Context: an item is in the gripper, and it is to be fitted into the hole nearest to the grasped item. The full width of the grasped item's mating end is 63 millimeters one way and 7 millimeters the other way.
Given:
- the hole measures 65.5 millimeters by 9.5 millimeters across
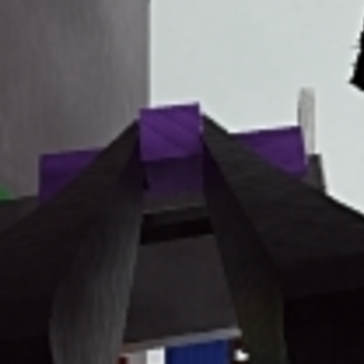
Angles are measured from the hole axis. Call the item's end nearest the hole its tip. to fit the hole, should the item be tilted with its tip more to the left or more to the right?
right

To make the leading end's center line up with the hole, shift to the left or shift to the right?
left

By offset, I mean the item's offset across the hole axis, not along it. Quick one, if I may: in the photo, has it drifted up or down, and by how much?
Up, 4.5 mm
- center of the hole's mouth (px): (164, 225)
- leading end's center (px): (181, 205)
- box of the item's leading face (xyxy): [86, 188, 273, 223]
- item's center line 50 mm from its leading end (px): (175, 165)

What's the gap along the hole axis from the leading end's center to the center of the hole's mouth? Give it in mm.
Hard to tell from nearly end-on: probably 0 to 25 mm. A look from the side would help.
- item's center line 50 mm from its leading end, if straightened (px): (152, 164)
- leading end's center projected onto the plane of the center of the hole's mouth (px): (185, 211)
